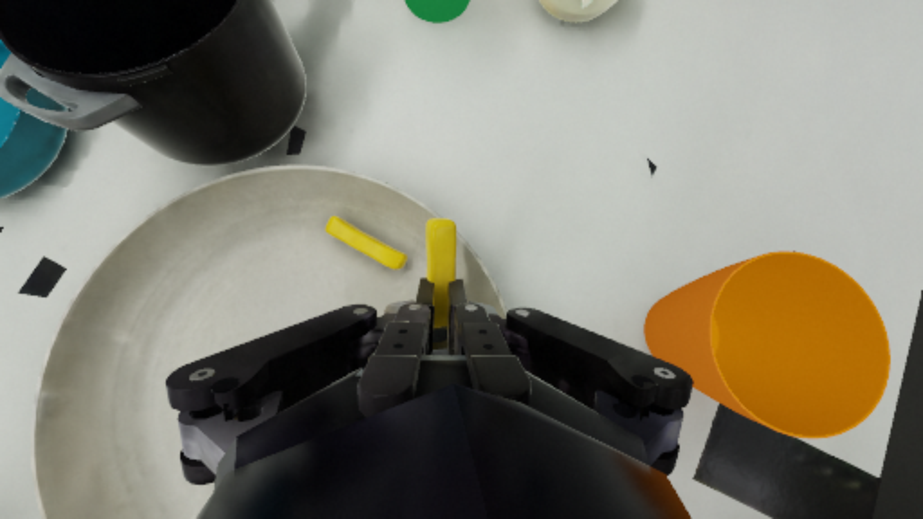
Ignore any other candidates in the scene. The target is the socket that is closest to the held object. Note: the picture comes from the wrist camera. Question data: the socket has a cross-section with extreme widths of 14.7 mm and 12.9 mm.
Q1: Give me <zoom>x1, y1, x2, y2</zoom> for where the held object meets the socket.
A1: <zoom>330, 210, 520, 400</zoom>
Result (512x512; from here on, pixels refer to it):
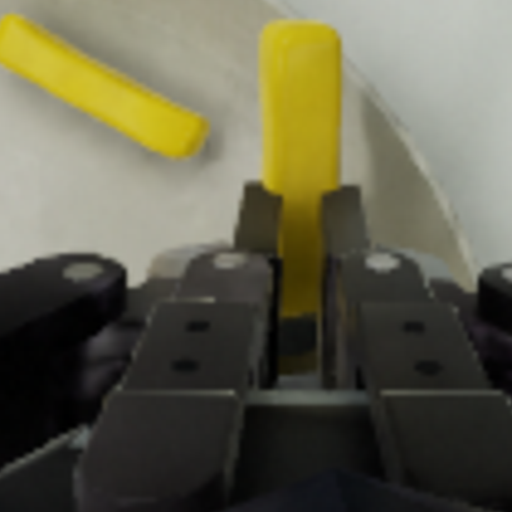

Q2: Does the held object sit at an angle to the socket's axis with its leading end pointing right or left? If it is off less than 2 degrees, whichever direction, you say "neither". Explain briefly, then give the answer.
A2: Leading end at (293, 307)
50 mm back along its center line: (301, 44)
If it were straight, that would be at (271, 45)
The difference has a component of 30.4 px right
At about 5.84 px/mm, that's 30.4 / 5.84 = 5.2 mm
Its tail end leans asin(5.2 / 50) = 6° that way, so its leading end points left
Answer: Left

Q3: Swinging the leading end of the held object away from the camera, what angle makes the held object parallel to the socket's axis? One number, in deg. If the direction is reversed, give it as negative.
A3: 0

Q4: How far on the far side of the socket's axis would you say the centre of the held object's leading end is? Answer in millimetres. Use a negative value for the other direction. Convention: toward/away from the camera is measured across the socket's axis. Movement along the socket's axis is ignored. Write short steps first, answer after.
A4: Leading end at (293, 307), socket at (277, 337)
Gap along the axis ≈ 1.6 mm
Pushed straight in, it lands at (294, 315)
Its miss has a component of 20.8 px farther from the camera
Scale that way ≈ 2.67 px/mm
Offset = 20.8 / 2.67 = 7.8 mm
Answer: 7.8

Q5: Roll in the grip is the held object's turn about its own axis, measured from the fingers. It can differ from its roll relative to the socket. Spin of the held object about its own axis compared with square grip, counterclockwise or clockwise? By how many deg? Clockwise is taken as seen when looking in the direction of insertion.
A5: Can't tell exactly from this view: somewhere between 1 degree clockwise and 29 degrees counterclockwise. I'd look again from closer, or from another side.

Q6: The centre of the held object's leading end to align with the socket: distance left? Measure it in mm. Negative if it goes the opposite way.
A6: 3.4

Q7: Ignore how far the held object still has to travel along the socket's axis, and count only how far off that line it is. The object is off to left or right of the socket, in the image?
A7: Right
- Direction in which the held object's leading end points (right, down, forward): [-0.05, 0.96, 0.28]
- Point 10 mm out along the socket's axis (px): (273, 287)
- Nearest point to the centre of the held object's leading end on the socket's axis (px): (277, 330)
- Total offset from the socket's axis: 8.5 mm
